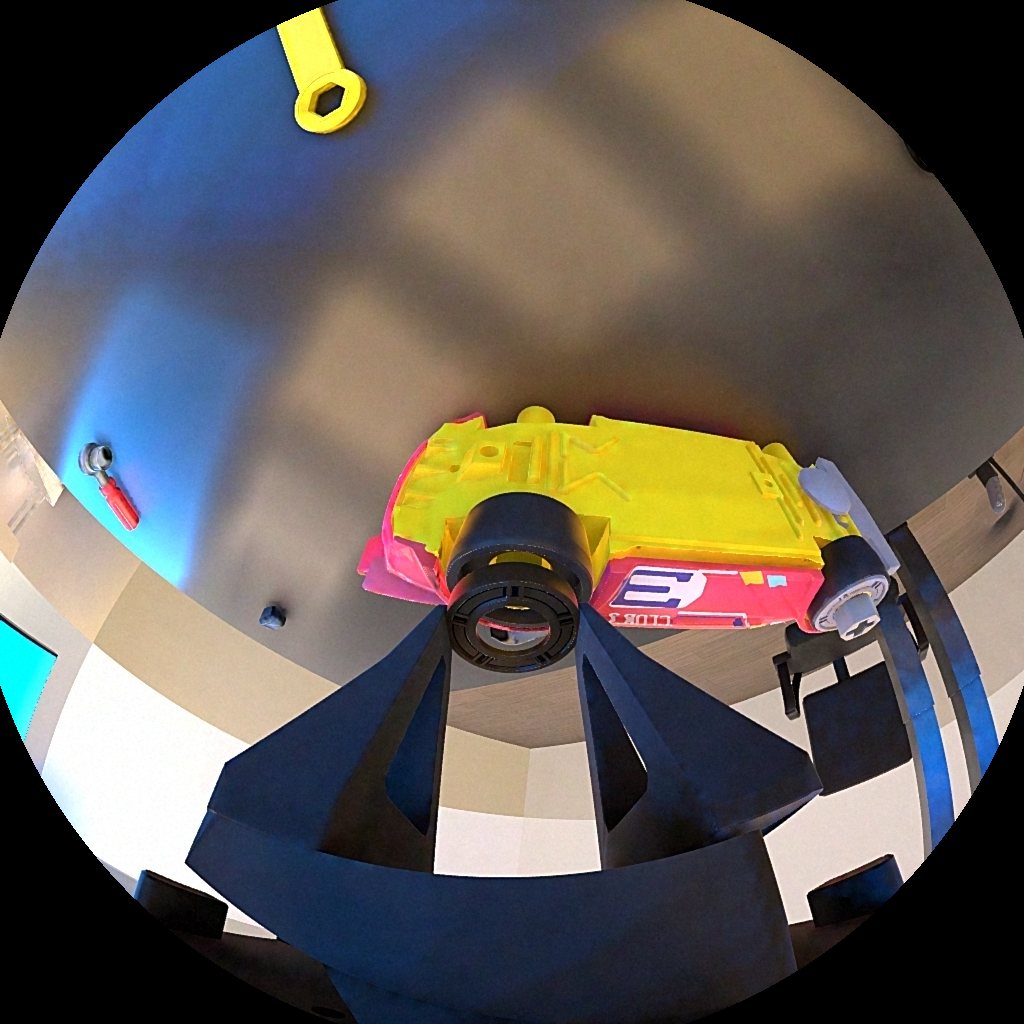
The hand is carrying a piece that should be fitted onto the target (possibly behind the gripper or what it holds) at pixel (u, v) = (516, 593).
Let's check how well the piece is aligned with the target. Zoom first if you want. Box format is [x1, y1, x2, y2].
[420, 520, 610, 710]
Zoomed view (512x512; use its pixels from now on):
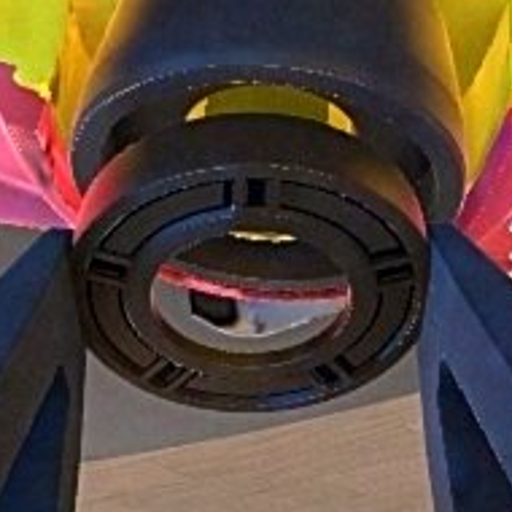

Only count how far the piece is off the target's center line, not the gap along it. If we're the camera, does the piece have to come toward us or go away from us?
away from us

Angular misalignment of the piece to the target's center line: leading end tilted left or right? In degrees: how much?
Left, 6°

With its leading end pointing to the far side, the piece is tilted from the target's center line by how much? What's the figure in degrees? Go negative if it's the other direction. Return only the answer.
+15

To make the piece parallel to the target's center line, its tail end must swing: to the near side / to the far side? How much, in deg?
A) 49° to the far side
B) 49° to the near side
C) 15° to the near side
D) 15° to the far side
D

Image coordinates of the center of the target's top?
(261, 196)

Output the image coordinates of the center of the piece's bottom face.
(249, 248)

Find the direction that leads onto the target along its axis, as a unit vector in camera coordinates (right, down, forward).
[0.10, -0.68, 0.72]

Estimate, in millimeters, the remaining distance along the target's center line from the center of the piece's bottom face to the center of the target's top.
8.4 mm

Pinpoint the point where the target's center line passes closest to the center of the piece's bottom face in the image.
(253, 258)
